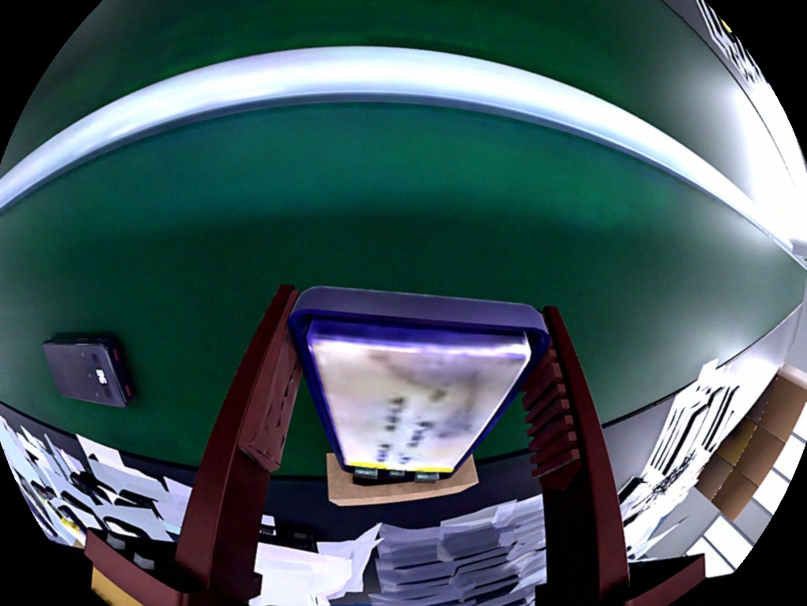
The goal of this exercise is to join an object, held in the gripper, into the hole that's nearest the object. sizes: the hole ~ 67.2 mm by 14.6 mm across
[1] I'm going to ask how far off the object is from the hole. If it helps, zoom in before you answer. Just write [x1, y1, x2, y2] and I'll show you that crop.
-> [270, 270, 530, 530]
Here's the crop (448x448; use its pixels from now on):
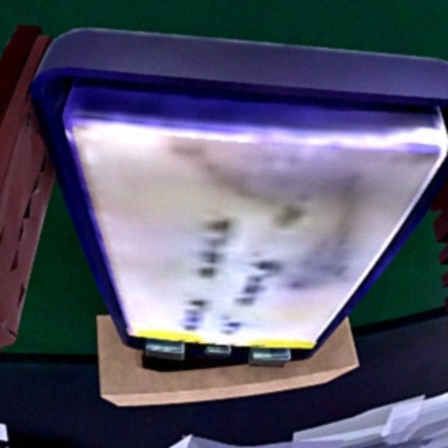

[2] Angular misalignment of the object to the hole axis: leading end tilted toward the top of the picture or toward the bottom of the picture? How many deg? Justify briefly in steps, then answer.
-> Leading end at (216, 349)
50 mm back along its center line: (225, 304)
If it were straight, that would be at (226, 317)
The difference has a component of 12.8 px toward the top of the picture
At about 3.45 px/mm, that's 12.8 / 3.45 = 3.7 mm
Its tail end leans asin(3.7 / 50) = 4° that way, so its leading end points toward the bottom of the picture
Answer: 4° down

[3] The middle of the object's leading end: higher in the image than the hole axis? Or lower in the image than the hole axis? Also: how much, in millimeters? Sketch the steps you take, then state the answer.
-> Leading end at (216, 349), hole at (230, 347)
Gap along the axis ≈ 0.4 mm
Pushed straight in, it lands at (216, 349)
Its miss has a component of 2.5 px toward the bottom of the picture
Scale that way ≈ 2.61 px/mm
Offset = 2.5 / 2.61 = 1.0 mm
Answer: 1.0 mm lower

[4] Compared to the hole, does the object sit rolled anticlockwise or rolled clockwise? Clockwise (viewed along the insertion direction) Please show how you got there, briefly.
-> Across its leading end, its midline runs from (135, 340) to (298, 352)
Matched to the hole, that would run from (134, 355) to (296, 338)
So it's rolled about 11° clockwise
Answer: clockwise

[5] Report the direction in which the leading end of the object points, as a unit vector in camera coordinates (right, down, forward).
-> [-0.07, 0.74, 0.67]

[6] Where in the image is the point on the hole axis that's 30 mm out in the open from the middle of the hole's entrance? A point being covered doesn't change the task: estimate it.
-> (237, 329)
